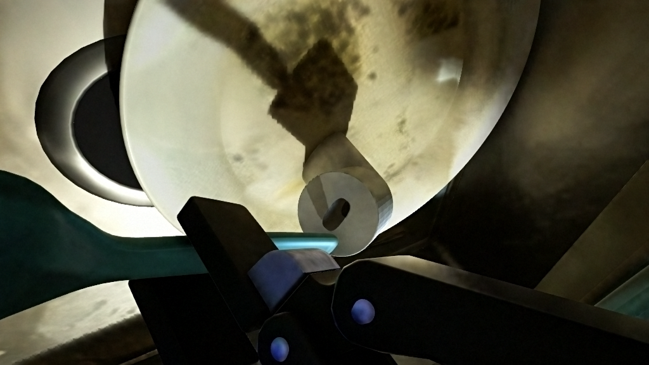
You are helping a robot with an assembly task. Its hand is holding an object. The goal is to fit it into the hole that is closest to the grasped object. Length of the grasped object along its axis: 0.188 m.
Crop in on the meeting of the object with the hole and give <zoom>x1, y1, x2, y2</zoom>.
<zoom>260, 190, 410, 340</zoom>
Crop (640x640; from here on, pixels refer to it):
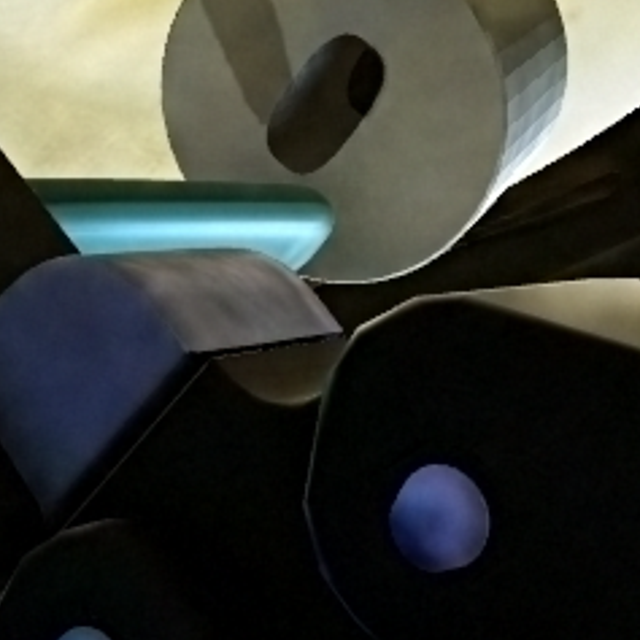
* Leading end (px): (311, 236)
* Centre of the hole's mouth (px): (323, 104)
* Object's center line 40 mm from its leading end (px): (142, 246)
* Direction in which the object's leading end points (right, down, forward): [0.44, 0.14, 0.89]
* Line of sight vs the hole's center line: 24°
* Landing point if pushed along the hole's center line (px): (318, 230)
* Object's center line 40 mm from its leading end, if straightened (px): (163, 354)
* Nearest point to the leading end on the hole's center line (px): (317, 108)

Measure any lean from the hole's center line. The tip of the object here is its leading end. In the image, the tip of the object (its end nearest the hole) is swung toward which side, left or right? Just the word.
right

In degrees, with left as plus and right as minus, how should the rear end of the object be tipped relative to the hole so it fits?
-4°

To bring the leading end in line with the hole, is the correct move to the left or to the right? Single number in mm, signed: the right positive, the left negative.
0.7

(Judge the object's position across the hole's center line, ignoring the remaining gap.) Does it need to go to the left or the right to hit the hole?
right

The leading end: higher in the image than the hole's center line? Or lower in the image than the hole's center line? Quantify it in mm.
Lower, 16.3 mm

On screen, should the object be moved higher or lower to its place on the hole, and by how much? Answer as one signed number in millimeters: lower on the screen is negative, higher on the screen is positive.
+16.3 mm

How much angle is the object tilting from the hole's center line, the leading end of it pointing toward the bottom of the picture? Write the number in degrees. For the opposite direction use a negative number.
15

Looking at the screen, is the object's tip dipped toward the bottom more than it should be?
Yes
